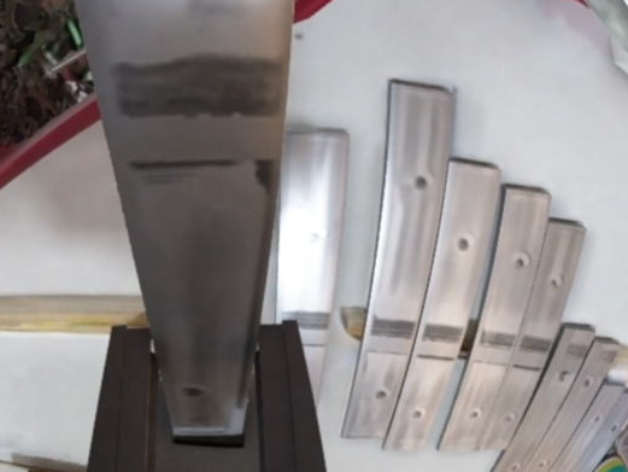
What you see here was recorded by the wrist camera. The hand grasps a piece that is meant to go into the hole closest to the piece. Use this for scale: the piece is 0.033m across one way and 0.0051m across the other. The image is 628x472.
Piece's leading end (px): (207, 429)
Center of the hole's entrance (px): (208, 439)
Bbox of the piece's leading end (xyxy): [173, 424, 242, 435]
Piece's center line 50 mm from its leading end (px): (206, 383)
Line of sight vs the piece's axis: 20 degrees
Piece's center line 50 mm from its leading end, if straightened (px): (206, 384)

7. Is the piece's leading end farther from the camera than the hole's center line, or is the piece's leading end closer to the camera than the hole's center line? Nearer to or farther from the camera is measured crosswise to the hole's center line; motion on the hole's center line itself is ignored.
Farther

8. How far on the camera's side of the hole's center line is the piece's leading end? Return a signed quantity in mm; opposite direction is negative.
-3.5

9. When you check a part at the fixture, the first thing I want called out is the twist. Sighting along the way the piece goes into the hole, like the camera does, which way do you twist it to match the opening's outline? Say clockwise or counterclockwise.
clockwise

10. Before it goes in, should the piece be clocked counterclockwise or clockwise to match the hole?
clockwise

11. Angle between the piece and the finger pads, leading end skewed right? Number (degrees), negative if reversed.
-1
